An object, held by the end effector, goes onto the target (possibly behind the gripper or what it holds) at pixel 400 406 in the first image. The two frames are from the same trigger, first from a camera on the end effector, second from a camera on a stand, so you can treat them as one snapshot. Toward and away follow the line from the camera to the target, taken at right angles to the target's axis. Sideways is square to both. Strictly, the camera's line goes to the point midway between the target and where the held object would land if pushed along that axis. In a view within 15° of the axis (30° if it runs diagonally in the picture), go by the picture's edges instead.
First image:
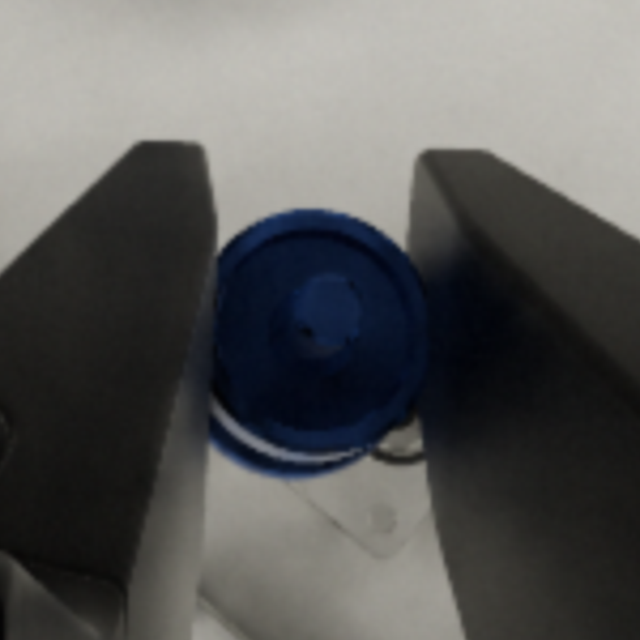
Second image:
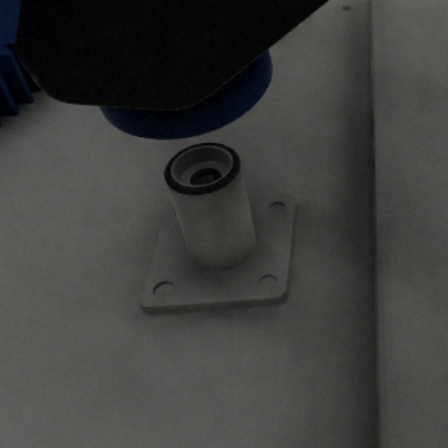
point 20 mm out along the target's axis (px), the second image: [164, 24]
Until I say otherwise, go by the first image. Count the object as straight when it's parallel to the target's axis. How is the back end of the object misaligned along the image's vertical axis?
Tilted up
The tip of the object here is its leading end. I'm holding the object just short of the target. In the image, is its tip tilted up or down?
Down
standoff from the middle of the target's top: 20.3 mm
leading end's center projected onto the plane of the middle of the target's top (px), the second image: [227, 228]
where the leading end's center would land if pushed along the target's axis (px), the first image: [257, 364]
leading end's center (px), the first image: [289, 361]
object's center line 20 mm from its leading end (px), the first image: [327, 315]
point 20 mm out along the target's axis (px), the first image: [455, 409]
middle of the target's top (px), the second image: [202, 165]
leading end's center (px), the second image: [190, 83]
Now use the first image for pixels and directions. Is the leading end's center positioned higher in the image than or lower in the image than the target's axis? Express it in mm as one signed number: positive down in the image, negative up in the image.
-2.9
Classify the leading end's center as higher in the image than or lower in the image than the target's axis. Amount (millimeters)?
higher, 2.9 mm
